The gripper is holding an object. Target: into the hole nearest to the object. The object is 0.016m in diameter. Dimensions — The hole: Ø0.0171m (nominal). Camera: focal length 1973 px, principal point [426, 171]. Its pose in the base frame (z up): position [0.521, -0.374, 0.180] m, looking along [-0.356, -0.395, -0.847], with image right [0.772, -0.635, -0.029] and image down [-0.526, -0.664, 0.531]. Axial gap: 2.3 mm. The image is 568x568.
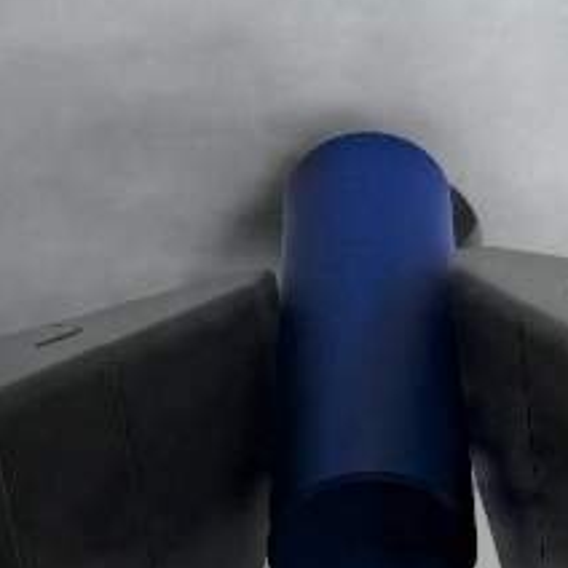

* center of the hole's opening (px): [393, 241]
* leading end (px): [367, 199]
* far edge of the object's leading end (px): [362, 267]
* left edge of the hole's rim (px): [306, 234]
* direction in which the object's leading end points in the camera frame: [-0.03, -0.54, 0.84]
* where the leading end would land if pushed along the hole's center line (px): [368, 187]
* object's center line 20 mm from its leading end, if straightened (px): [355, 323]
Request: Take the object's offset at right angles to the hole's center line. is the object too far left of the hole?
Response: yes
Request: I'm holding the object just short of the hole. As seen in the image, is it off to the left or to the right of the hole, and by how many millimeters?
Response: To the left, 3 mm
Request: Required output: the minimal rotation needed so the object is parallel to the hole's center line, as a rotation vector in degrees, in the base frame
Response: [-3, -2, 0]
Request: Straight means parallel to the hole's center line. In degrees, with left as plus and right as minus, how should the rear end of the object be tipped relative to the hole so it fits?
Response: +4°
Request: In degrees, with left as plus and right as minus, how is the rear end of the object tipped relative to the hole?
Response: -4°
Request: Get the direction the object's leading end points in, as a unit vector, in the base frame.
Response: [-0.04, 0.04, -1.00]
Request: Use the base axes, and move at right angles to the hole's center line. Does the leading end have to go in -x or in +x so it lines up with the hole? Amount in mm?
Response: -x, 2 mm
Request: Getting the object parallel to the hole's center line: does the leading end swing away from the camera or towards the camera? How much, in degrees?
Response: 0°
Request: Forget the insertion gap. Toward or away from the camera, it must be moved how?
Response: Away from the camera
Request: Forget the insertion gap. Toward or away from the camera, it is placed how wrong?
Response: Too much toward the camera
